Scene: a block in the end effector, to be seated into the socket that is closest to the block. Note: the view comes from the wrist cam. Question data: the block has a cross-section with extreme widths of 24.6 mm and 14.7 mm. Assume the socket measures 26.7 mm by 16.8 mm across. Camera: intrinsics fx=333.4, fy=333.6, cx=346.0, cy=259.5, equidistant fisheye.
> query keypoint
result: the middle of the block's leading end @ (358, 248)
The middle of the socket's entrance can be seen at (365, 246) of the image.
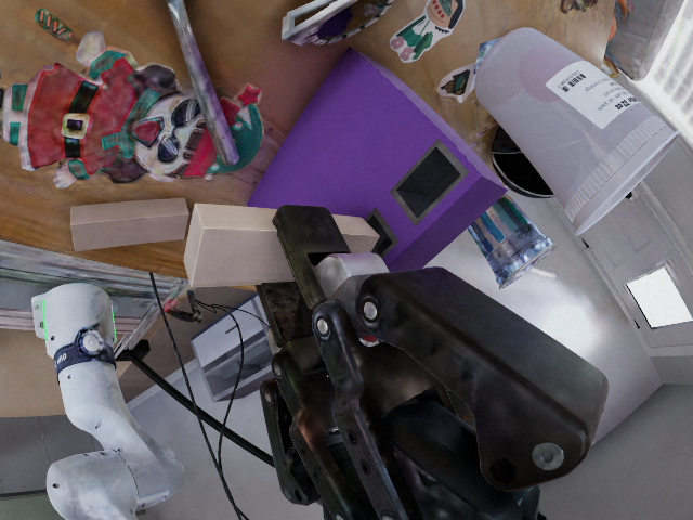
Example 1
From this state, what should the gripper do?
Tilt the block's rear end 6° nearer to the camera, pivoting on its leading end. Twist it 14° clockwise, as seen from its rear end. Shift the block 1 mm toward the top of the picture and 2 mm further from the camera. Then slide it straight in.
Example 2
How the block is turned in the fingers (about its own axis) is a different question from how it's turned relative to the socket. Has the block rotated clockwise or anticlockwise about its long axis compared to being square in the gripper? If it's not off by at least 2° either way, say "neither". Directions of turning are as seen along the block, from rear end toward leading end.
anticlockwise
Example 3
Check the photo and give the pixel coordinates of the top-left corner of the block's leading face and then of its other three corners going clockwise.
(361, 216), (380, 236), (355, 279), (339, 259)
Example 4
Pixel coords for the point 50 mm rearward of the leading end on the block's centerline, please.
(258, 246)
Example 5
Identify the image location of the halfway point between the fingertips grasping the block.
(284, 236)
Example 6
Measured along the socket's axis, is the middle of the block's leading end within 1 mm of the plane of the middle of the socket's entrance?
no
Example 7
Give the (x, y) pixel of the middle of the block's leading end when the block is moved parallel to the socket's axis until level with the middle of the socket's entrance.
(368, 248)
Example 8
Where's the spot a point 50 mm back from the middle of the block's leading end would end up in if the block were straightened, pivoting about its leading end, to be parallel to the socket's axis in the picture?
(265, 250)
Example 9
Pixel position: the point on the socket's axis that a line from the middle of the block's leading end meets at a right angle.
(355, 246)
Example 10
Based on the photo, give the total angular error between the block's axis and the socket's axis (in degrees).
6°
